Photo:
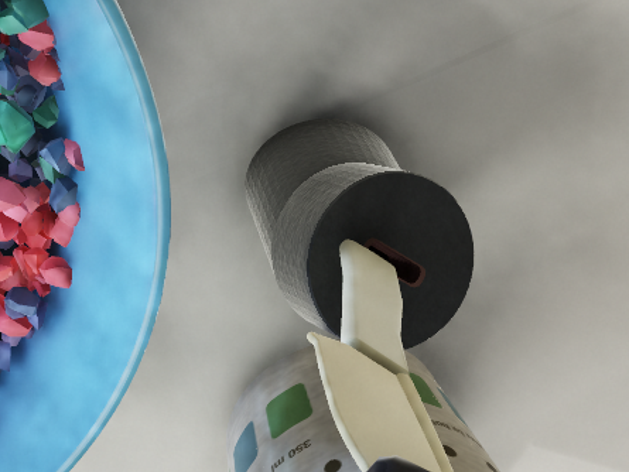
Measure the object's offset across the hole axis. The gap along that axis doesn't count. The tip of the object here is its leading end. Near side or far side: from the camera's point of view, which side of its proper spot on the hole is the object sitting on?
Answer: Near side
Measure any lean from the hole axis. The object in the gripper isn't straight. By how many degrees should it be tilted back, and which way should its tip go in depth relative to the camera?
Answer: 19°, tip toward the camera
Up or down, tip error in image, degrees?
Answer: Up 9°
